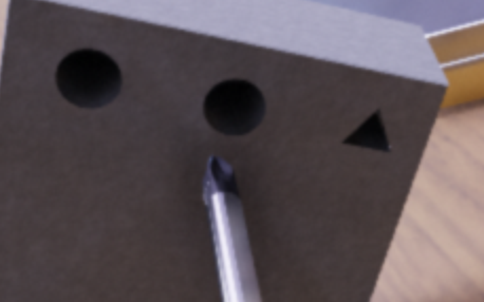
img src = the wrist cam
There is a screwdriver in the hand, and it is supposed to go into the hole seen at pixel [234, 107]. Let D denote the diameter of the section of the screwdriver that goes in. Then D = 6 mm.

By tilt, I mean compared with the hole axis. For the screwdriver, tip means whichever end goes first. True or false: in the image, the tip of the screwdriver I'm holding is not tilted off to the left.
False

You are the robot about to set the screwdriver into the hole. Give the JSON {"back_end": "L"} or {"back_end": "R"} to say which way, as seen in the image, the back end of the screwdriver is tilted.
{"back_end": "R"}

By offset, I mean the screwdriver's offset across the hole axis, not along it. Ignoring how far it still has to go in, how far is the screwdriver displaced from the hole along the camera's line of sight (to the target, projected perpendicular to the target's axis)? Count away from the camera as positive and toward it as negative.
+8.1 mm

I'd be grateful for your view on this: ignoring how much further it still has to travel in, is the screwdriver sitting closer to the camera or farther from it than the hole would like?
farther

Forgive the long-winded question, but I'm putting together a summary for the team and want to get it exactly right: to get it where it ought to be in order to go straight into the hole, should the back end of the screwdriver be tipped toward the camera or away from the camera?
Toward

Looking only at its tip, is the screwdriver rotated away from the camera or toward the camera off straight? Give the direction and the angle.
Toward the camera, 6°

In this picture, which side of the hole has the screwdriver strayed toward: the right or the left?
It has strayed toward the left.
